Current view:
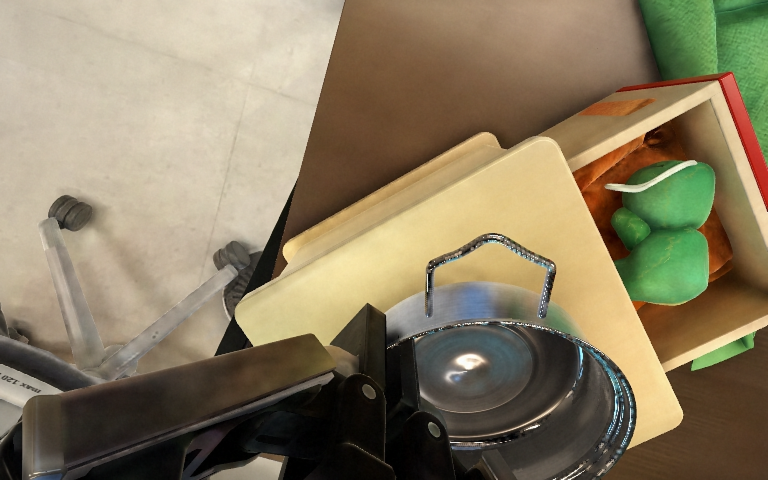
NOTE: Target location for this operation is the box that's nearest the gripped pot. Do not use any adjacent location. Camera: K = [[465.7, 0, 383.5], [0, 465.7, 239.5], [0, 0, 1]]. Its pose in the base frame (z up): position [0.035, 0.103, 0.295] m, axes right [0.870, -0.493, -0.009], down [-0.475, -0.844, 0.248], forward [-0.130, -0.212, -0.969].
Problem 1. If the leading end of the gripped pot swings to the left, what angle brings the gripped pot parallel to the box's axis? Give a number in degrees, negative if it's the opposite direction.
+6
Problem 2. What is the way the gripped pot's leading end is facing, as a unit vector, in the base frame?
[0.16, 0.24, -0.96]
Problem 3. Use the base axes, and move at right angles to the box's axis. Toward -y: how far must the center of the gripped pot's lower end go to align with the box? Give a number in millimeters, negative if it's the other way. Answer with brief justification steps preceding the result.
Move to the right ≈ -1.3 mm, along [0.98, -0.20, 0.00]
Move away from the viewer ≈ 11.6 mm, along [-0.20, -0.98, 0.00]
y: -1.3 × -0.2 + 11.6 × -0.98 = -11.1 mm
Final answer: +11.1
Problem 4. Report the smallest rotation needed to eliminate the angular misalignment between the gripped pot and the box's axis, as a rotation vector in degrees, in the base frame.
[-14, 9, 0]
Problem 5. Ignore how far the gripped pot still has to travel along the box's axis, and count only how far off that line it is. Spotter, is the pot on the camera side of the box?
Yes
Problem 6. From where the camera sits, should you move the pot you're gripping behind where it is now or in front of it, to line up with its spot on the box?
Behind
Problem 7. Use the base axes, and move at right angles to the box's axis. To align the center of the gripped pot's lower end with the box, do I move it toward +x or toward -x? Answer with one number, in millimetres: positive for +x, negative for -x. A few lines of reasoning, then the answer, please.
Move to the right ≈ -1.3 mm, along [0.98, -0.20, 0.00]
Move away from the viewer ≈ 11.6 mm, along [-0.20, -0.98, 0.00]
x: -1.3 × 0.98 + 11.6 × -0.2 = -3.6 mm
Final answer: -3.6
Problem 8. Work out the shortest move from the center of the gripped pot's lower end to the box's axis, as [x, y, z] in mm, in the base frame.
[-3.6, -11.2, 0.0]
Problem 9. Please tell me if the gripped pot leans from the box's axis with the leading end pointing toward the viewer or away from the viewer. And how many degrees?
toward, 15°
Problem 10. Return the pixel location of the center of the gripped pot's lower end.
(468, 368)
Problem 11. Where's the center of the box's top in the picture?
(464, 368)
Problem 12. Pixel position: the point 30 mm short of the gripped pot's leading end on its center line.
(479, 436)
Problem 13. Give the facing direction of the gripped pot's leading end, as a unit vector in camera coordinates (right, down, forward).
[0.03, -0.51, 0.86]
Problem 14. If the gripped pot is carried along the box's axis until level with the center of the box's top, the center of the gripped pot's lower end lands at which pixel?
(460, 344)
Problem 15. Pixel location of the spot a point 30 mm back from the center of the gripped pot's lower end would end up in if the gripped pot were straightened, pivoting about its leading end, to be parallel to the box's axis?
(483, 416)
